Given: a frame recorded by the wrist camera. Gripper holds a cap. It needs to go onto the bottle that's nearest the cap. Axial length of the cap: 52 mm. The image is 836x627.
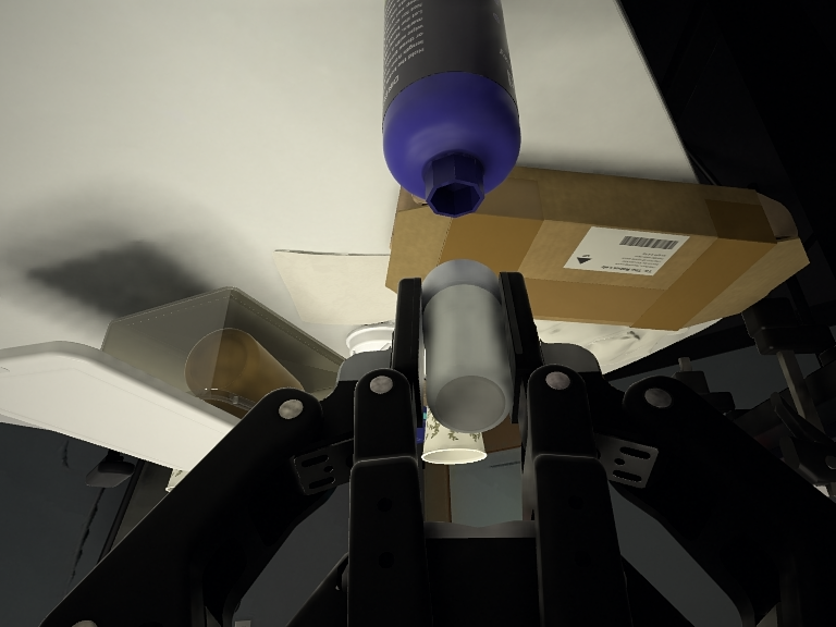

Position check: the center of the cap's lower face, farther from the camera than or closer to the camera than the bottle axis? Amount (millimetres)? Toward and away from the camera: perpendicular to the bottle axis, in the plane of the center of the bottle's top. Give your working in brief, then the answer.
Leading end at (460, 296), bottle at (455, 199)
Gap along the axis ≈ 38.0 mm
Pushed straight on, it lands at (454, 198)
Its miss has a component of 1.6 px closer to the camera
Scale that way ≈ 1.95 px/mm
Offset = 1.6 / 1.95 = 0.8 mm
Final answer: Closer, 0.8 mm

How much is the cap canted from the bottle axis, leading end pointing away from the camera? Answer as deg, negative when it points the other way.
34

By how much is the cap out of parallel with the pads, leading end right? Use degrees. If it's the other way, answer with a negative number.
0

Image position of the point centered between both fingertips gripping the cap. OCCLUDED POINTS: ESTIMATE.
(460, 302)

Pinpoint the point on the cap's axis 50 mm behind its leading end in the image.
(470, 400)

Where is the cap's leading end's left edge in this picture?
(419, 299)

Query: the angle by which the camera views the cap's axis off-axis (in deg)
27°

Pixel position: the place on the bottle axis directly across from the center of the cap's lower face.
(462, 297)
